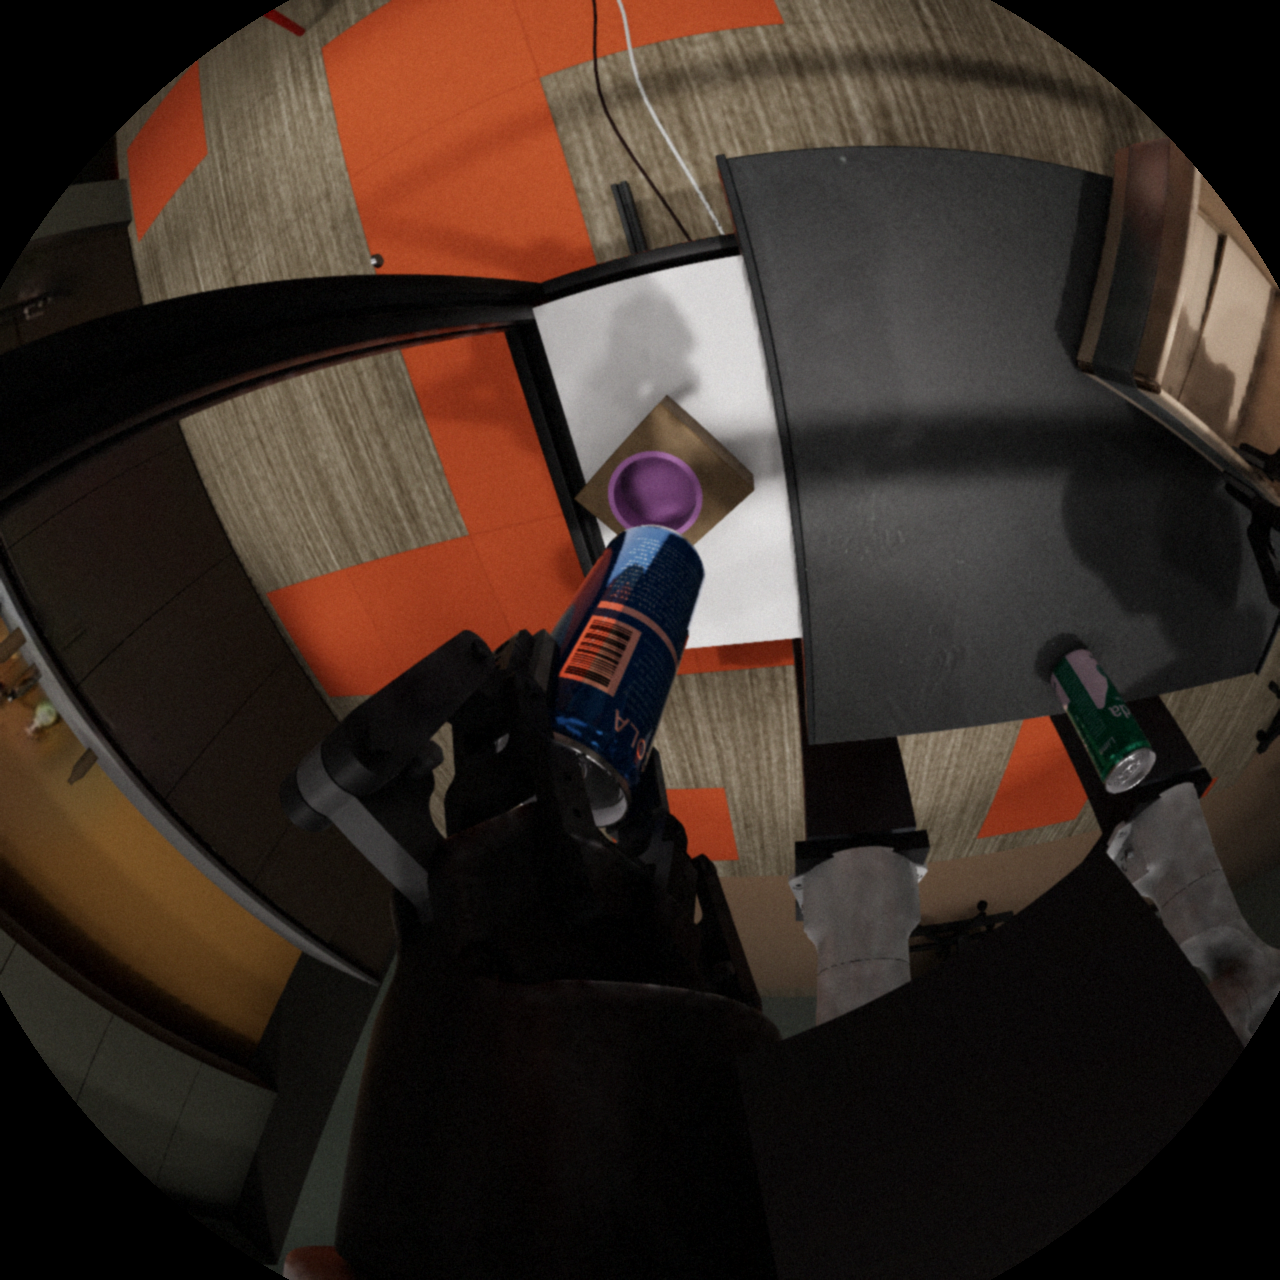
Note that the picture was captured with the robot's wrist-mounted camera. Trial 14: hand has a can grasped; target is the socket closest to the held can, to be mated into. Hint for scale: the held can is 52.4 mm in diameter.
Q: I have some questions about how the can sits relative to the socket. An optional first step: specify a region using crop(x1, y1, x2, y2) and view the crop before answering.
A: crop(420, 390, 840, 810)
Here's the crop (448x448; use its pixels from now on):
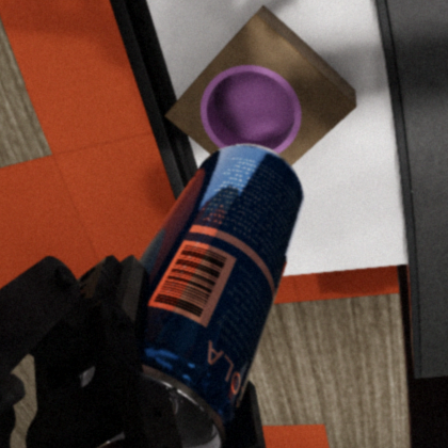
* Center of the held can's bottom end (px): (253, 186)
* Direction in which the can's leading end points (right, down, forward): [0.27, -0.63, 0.73]
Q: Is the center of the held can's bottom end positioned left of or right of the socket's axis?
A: Right
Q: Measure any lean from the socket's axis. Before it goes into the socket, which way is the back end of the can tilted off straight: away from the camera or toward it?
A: The back end is tilted 6° away from the camera.
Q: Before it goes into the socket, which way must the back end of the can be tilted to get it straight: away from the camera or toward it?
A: The back end must be tilted 6° toward the camera.
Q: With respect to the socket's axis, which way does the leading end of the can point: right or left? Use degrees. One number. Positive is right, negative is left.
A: 4
